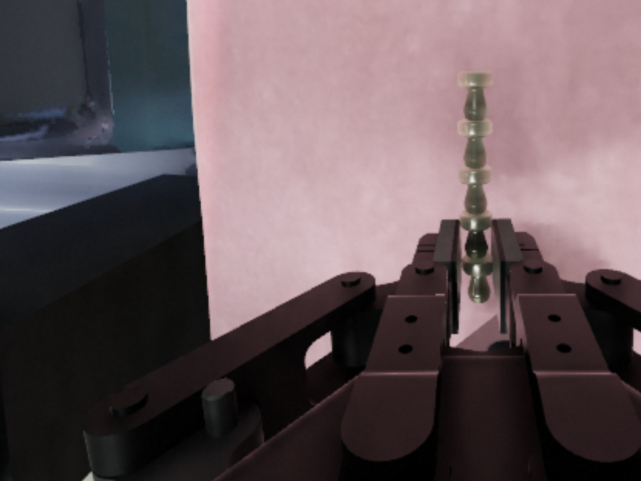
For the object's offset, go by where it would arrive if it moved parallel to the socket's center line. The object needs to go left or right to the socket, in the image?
Right

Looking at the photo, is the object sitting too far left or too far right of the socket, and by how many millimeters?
Too far left, 9.1 mm

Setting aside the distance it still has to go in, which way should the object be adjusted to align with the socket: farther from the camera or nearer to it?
Farther

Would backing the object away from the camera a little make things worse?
No
